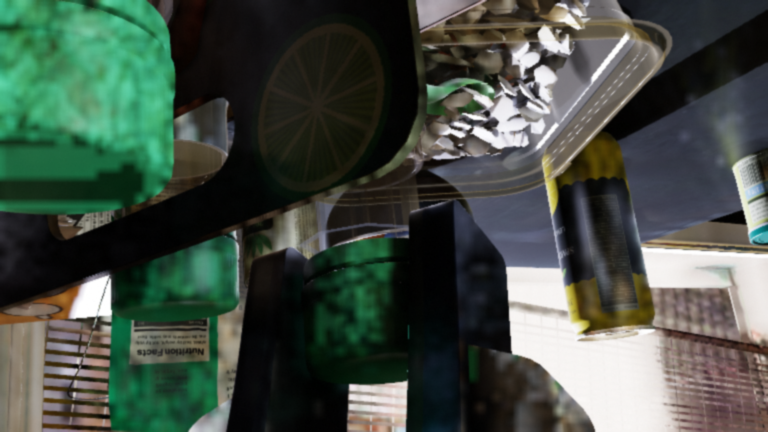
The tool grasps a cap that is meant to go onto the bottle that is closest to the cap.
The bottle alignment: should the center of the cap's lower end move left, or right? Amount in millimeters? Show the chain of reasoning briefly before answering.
Leading end at (377, 265), bottle at (360, 241)
Gap along the axis ≈ 4.0 mm
Pushed straight on, it lands at (375, 242)
Its miss has a component of 14.6 px right
Scale that way ≈ 5.94 px/mm
Offset = 14.6 / 5.94 = 2.5 mm
Answer: 2.5 mm left
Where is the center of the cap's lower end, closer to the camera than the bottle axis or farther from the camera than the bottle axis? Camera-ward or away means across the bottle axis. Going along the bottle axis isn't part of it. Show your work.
Leading end at (377, 265), bottle at (360, 241)
Gap along the axis ≈ 4.0 mm
Pushed straight on, it lands at (375, 242)
Its miss has a component of 2.6 px farther from the camera
Scale that way ≈ 1.51 px/mm
Offset = 2.6 / 1.51 = 1.7 mm
Answer: Farther
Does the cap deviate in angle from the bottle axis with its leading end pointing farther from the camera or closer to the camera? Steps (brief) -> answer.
If it were straight, the cap would be seen about 77° from end-on
It's seen about 70° from end-on
Its back end leans 77 - 70 = 7° closer to the camera, so its leading end points farther from the camera
Answer: Farther
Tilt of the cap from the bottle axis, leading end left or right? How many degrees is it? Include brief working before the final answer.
Leading end at (377, 265)
10 mm back along its center line: (382, 323)
If it were straight, that would be at (383, 324)
The difference has a component of 1.1 px left
At about 6.13 px/mm, that's 1.1 / 6.13 = 0.2 mm
Its back end leans asin(0.2 / 10) = 1° that way, so its leading end points right
Answer: 1° right
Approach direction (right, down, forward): [-0.10, -0.95, 0.29]
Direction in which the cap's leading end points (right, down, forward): [-0.08, -0.91, 0.40]
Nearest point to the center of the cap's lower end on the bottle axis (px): (362, 264)
